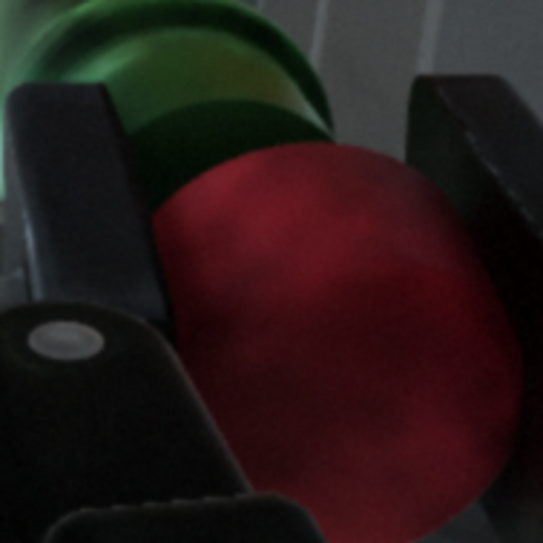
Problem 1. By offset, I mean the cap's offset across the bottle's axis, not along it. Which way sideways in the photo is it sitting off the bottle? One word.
right
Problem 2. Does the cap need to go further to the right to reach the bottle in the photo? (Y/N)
N
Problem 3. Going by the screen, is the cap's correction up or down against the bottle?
The correction is up on the screen.
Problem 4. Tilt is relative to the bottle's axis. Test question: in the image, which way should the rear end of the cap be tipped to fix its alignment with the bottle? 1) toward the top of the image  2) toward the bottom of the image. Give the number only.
1
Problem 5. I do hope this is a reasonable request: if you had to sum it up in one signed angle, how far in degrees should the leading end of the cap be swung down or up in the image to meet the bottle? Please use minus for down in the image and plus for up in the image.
-14°
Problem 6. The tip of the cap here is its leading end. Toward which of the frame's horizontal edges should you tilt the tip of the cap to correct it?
Toward the bottom edge
